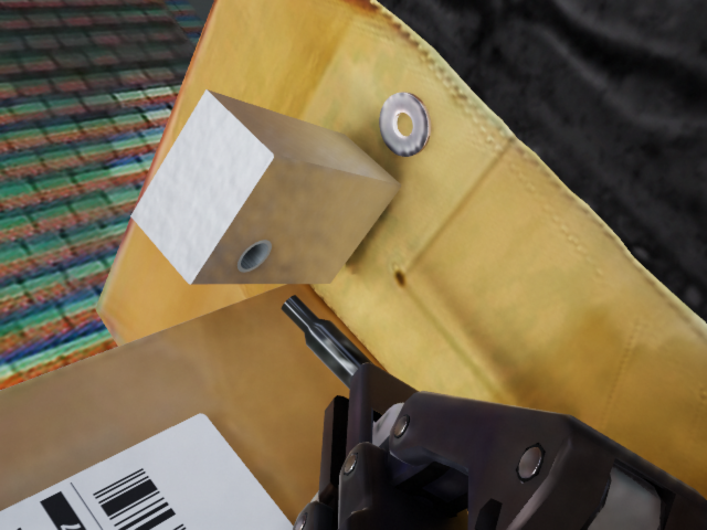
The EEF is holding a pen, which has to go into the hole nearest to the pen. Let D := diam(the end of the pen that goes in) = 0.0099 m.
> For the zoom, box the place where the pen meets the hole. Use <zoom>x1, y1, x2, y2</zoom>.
<zoom>210, 200, 410, 400</zoom>
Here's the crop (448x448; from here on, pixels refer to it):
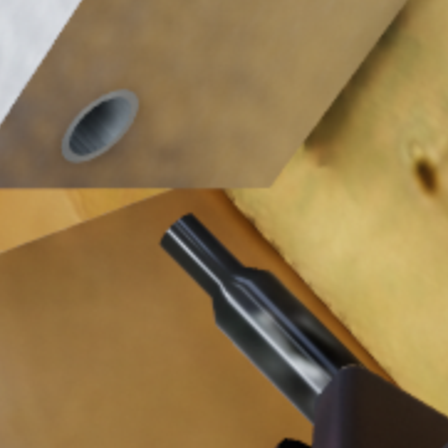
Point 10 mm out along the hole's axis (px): [143, 172]
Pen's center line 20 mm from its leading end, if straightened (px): [273, 335]
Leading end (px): [176, 229]

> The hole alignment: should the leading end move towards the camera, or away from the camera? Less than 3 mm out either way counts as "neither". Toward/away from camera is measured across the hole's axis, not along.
Away

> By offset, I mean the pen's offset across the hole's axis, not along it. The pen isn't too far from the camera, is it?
No, it isn't.
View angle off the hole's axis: 61 deg
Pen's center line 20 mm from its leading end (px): [281, 336]
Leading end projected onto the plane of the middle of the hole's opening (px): [71, 116]

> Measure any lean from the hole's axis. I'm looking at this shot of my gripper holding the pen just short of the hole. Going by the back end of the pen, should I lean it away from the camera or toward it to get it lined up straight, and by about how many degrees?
Toward the camera, 9°

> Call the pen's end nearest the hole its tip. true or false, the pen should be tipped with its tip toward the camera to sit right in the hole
false
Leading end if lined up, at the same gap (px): [203, 236]
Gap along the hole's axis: 23.3 mm

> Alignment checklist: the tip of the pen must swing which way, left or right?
right

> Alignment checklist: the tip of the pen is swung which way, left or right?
left
